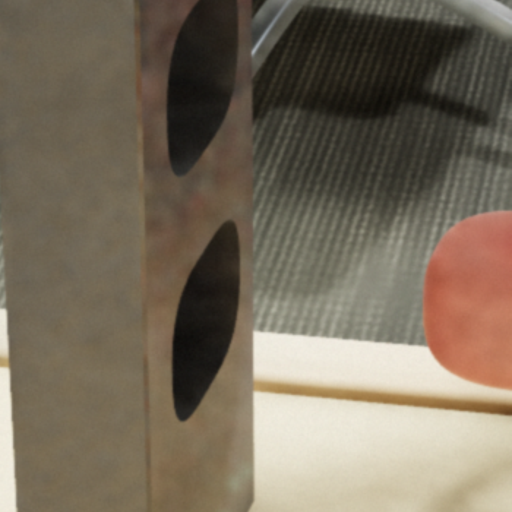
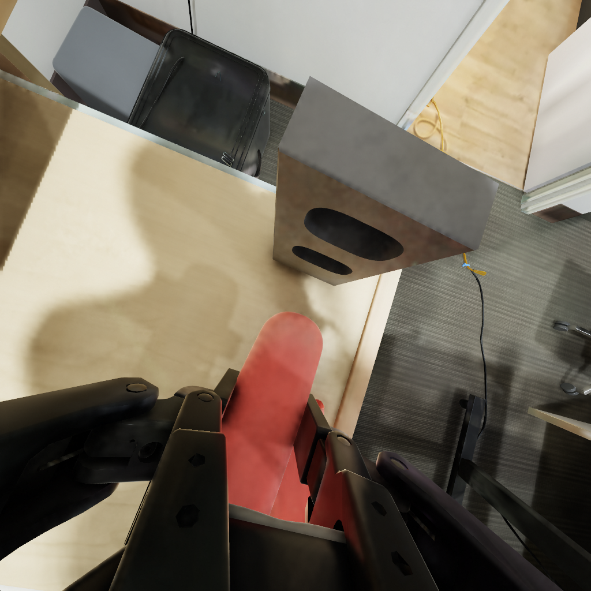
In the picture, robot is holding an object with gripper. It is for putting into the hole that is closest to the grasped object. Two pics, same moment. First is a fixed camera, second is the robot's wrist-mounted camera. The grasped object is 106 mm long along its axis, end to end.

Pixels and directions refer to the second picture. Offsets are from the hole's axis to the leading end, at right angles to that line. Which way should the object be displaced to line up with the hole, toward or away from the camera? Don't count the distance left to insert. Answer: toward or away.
away
